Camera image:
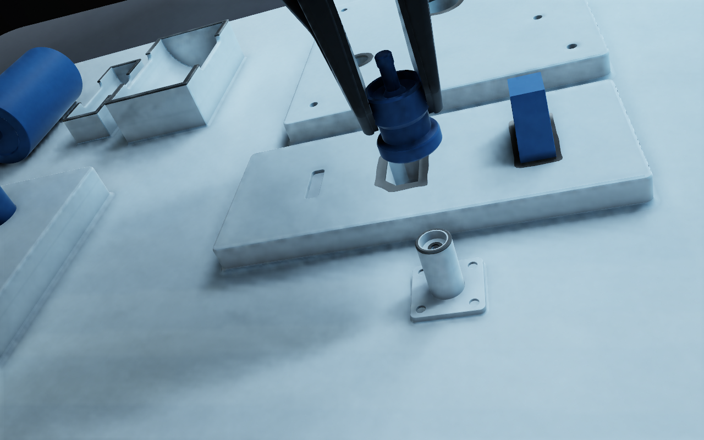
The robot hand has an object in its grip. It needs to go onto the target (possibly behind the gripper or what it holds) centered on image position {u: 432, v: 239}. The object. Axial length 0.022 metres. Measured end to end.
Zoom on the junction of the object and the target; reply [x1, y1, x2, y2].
[280, 0, 590, 310]
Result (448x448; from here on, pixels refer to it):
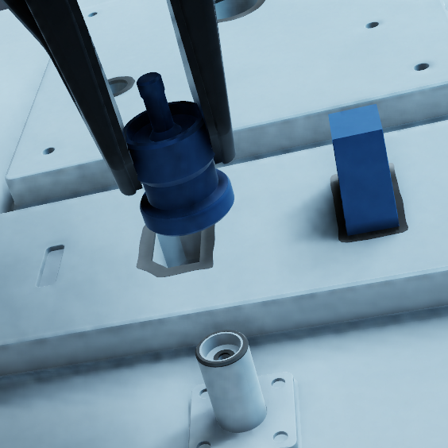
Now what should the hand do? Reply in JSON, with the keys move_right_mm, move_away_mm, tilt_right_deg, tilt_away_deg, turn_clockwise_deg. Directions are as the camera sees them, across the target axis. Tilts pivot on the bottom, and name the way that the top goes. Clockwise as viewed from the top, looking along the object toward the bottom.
{"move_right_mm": -1.3, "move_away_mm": -6.1, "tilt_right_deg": 1, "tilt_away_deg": 0, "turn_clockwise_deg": 0}
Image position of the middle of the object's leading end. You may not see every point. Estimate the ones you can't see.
x=189, y=210
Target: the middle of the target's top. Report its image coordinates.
x=221, y=346
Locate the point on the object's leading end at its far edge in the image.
x=182, y=187
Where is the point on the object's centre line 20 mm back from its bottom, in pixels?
x=151, y=88
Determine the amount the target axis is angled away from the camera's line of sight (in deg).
51 deg
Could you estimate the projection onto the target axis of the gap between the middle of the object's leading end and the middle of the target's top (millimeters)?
21.4 mm
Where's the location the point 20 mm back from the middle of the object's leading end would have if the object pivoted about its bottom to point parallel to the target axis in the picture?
x=153, y=87
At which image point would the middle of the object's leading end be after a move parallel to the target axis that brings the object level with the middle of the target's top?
x=222, y=320
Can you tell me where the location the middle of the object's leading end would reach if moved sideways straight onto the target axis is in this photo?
x=187, y=233
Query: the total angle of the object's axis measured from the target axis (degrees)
1 deg
